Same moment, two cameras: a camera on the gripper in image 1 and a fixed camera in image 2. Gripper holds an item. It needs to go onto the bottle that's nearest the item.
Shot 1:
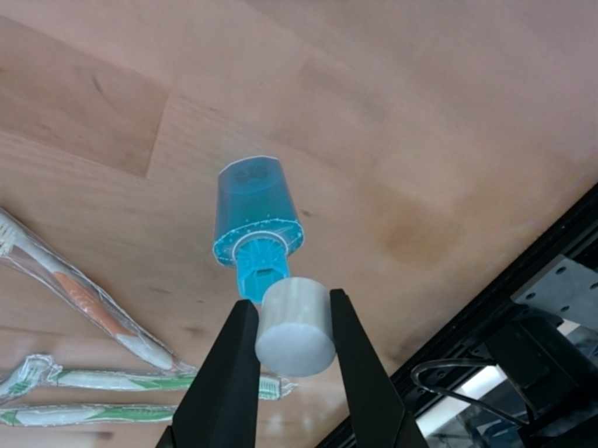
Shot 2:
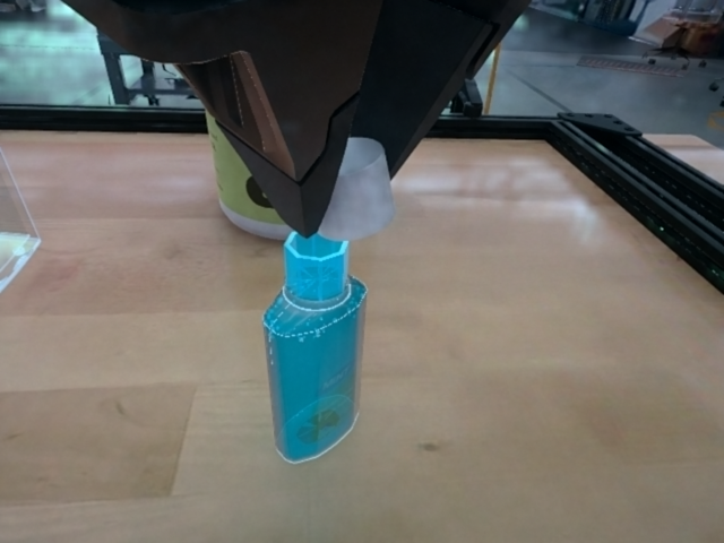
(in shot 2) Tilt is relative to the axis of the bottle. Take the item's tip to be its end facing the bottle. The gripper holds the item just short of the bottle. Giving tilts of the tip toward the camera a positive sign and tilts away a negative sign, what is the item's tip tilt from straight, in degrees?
-2°
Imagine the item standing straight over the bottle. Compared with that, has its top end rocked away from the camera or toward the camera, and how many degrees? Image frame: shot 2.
Toward the camera, 2 degrees.
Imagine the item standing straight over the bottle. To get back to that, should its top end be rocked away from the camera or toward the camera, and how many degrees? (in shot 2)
Away from the camera, 2 degrees.
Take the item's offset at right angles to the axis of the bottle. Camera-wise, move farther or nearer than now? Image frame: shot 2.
Nearer
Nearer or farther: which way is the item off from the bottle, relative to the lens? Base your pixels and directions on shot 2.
Farther
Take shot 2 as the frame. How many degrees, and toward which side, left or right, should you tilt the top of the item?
14 degrees, right
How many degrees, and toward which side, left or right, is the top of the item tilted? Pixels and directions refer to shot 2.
14 degrees, left
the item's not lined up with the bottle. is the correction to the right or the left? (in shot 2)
to the left
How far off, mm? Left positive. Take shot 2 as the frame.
-10 mm
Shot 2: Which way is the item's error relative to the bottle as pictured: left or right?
Right
